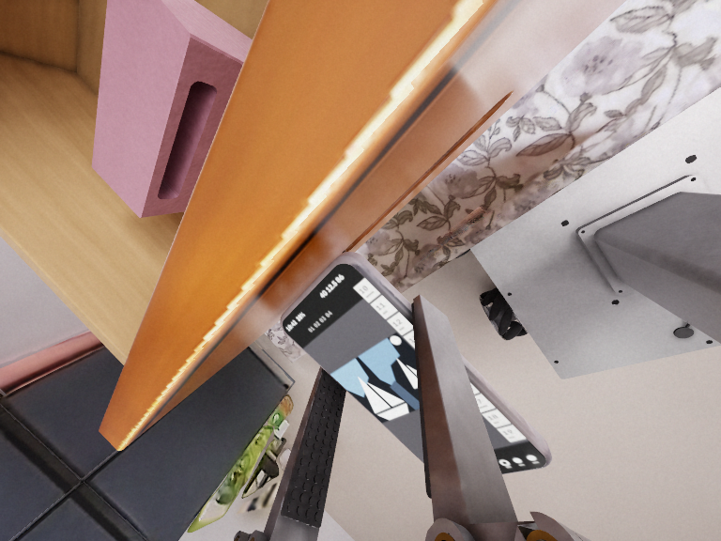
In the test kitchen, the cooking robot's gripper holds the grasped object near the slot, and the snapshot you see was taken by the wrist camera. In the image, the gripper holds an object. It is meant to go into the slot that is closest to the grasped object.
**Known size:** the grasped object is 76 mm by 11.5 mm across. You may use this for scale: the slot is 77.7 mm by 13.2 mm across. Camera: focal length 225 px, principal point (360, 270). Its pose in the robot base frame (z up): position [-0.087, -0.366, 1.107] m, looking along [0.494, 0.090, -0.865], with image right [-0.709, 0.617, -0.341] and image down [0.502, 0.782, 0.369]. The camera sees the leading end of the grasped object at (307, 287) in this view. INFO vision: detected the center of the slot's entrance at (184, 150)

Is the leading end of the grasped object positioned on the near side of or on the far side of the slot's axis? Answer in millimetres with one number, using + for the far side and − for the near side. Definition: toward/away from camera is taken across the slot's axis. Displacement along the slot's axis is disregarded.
-2.4
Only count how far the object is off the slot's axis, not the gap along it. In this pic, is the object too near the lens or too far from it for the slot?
Too near
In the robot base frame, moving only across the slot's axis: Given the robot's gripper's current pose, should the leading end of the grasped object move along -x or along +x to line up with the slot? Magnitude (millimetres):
1.4 mm +x
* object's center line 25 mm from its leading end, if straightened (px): (336, 318)
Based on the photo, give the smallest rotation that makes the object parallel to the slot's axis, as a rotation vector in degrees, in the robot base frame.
[2, 0, -3]
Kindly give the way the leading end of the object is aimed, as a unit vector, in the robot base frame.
[0.12, -0.99, 0.04]
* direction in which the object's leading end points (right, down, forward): [-0.71, -0.70, -0.07]
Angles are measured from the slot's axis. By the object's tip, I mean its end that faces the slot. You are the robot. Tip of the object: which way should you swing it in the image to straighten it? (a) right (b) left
a
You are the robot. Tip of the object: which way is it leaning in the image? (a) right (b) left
b
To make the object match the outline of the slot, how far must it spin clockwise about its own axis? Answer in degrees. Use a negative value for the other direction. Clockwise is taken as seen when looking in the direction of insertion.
-1
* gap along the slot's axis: 103.7 mm
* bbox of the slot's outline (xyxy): [156, 78, 218, 200]
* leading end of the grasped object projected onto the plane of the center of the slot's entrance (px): (181, 147)
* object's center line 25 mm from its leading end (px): (338, 316)
